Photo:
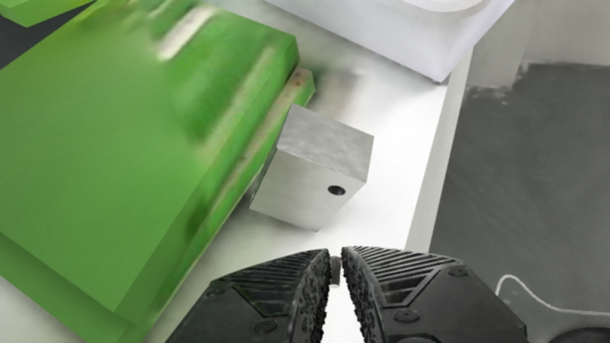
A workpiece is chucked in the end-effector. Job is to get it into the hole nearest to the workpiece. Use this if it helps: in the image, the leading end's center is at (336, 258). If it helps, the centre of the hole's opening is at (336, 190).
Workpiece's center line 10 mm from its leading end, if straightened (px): (331, 284)
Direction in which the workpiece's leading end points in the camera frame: [0.11, -0.78, 0.62]
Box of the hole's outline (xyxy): [327, 185, 345, 195]

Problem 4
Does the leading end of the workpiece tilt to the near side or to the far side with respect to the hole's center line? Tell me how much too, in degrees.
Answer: 5 deg to the far side
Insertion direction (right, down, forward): [0.23, -0.81, 0.54]
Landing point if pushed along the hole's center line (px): (351, 182)

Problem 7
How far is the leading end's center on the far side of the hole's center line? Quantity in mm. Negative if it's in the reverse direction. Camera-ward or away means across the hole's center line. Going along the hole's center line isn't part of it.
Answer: -9

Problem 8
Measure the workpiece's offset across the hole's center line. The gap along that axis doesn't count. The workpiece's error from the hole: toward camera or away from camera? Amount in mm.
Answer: Toward camera, 9 mm.
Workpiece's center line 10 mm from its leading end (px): (334, 283)
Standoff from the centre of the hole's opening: 35 mm
